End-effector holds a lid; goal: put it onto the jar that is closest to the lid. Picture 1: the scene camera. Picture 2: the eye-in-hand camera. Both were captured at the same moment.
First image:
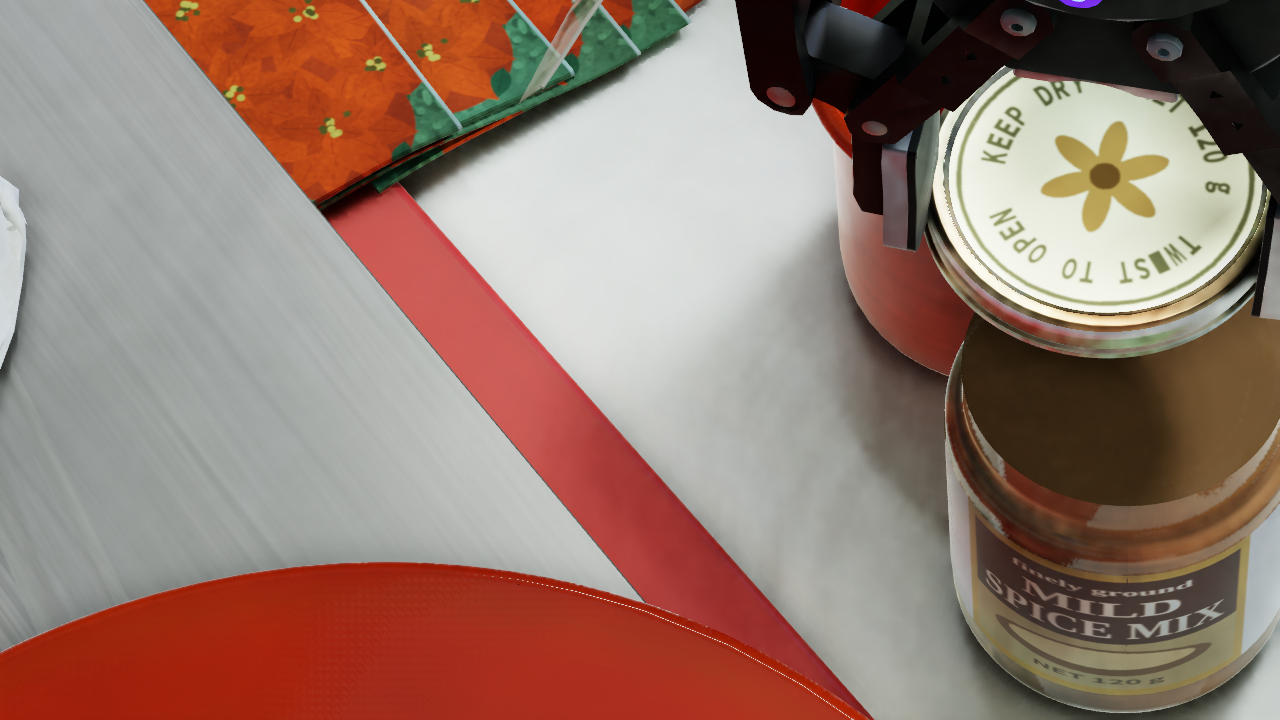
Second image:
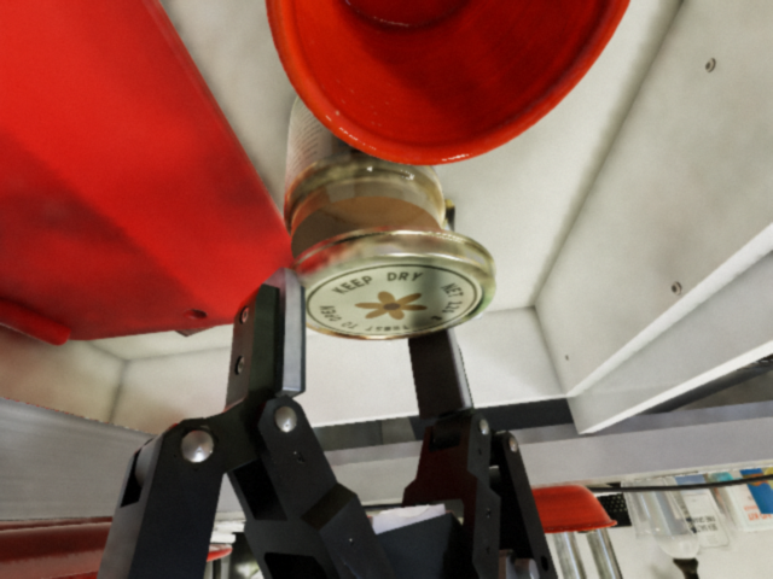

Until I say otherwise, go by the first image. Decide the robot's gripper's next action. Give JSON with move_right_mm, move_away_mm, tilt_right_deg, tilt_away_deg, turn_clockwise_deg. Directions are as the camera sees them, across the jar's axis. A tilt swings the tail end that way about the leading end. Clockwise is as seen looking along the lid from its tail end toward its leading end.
{"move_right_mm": 4.9, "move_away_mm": -20.0, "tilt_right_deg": -1, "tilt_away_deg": 4, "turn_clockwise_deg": 0}

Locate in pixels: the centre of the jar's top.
(1125, 364)

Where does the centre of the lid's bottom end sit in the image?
(1103, 197)

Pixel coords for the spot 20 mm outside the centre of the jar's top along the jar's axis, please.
(1126, 311)

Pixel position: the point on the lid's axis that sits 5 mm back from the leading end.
(1104, 184)

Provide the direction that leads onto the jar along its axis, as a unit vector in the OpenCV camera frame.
[0.09, 0.54, 0.84]

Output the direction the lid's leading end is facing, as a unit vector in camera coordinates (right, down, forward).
[0.07, 0.47, 0.88]

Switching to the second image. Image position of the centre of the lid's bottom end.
(390, 285)

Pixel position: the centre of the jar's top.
(368, 250)

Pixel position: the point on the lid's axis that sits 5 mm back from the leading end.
(391, 298)

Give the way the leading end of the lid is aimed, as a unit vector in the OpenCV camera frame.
[-0.07, -0.90, 0.44]

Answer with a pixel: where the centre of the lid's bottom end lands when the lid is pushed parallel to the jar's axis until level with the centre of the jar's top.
(382, 220)

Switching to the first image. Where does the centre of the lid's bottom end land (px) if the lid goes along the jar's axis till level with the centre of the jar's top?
(1102, 282)
